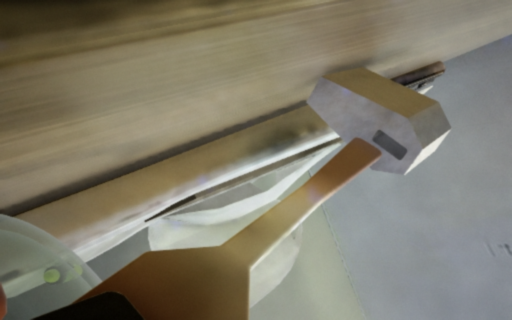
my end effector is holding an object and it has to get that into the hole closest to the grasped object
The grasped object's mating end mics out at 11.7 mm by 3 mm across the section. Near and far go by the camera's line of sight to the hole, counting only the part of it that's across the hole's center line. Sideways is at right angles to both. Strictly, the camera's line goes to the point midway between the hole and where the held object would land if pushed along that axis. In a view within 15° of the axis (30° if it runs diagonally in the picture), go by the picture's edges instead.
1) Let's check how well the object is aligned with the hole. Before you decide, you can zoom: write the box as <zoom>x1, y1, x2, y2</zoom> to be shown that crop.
<zoom>300, 70, 430, 200</zoom>
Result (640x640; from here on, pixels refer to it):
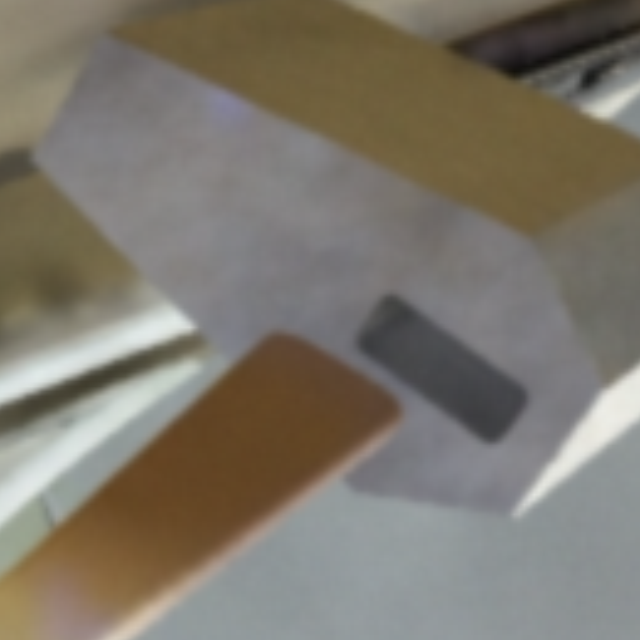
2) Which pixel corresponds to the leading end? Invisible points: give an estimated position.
(338,377)
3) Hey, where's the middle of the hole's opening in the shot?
(440,368)
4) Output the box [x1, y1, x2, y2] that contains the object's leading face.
[266, 323, 411, 432]
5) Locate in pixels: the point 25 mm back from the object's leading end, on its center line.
(237,462)
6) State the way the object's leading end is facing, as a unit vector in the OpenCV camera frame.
[0.44, -0.25, 0.86]
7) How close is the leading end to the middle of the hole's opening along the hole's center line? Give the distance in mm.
18.4 mm
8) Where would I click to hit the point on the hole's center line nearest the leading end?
(361,416)
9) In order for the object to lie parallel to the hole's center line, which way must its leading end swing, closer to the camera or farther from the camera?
Closer
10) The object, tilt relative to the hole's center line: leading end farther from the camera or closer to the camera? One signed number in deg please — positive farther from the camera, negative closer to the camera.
3
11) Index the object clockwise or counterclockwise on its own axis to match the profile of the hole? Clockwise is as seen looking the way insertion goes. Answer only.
Clockwise
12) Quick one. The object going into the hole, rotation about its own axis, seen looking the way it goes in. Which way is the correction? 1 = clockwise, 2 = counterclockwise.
1
